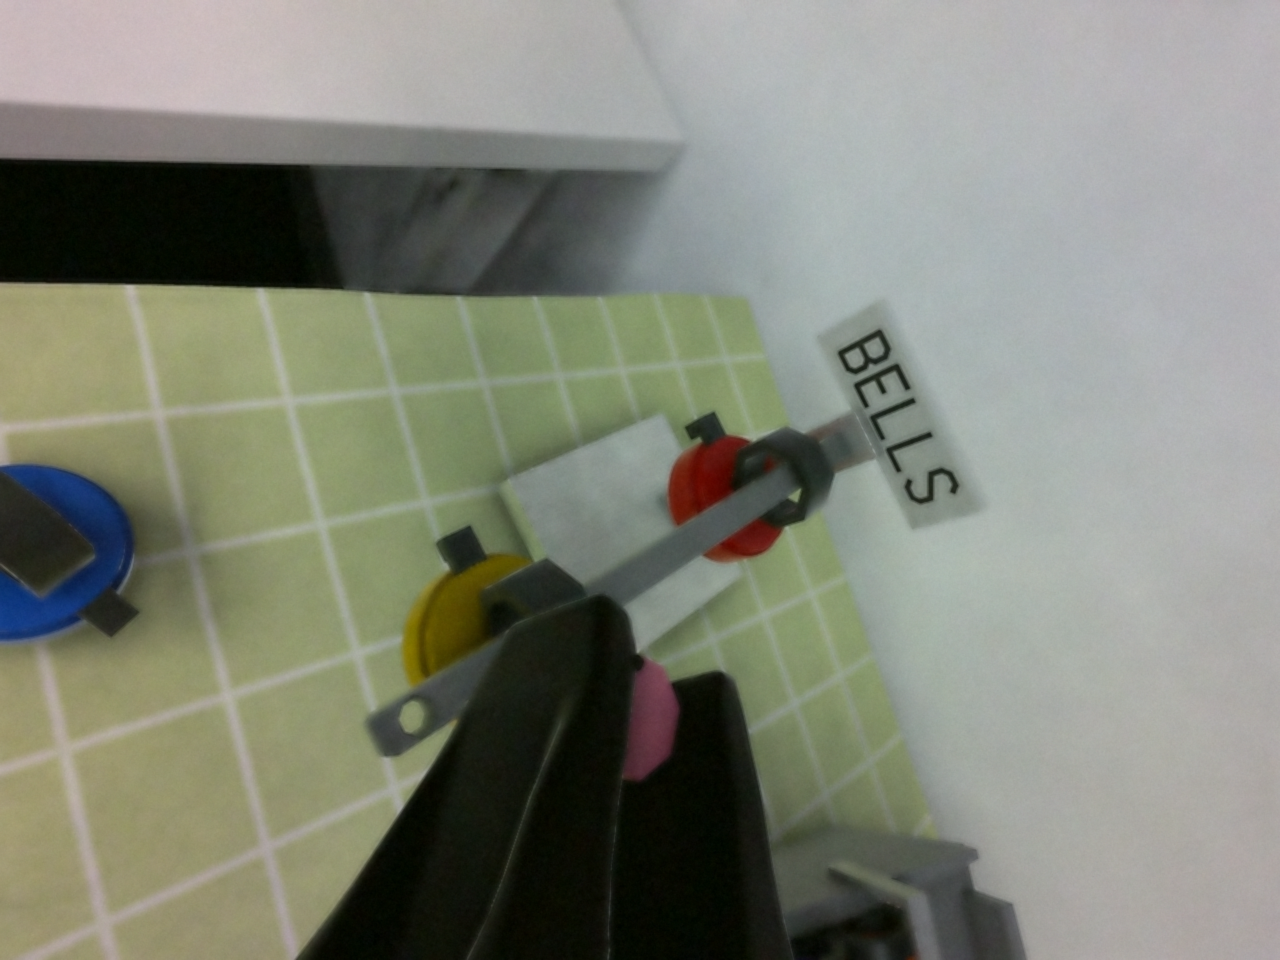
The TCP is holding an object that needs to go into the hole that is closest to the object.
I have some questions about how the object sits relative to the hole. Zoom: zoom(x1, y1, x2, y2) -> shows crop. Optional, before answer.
zoom(350, 650, 480, 780)
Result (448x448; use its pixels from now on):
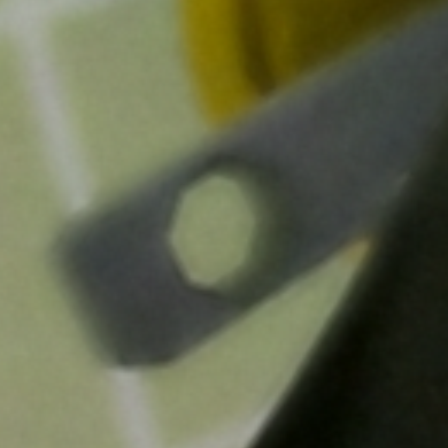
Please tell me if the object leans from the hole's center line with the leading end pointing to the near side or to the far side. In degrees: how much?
Can't tell exactly from this view: somewhere between 22° to the near side and 7° to the far side. I'd look again from closer, or from another side.
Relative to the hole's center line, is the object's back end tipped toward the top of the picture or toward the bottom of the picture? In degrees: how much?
Hard to tell from this view: somewhere between 16° up and 13° down. A closer look or another angle would help.
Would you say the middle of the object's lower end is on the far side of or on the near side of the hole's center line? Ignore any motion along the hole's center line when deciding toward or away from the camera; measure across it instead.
Far side
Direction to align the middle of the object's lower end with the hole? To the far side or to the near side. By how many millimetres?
3.6 mm to the near side
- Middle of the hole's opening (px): [233, 228]
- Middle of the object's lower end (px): [379, 214]
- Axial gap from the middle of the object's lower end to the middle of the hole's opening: 12.6 mm
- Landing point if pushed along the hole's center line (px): [297, 218]
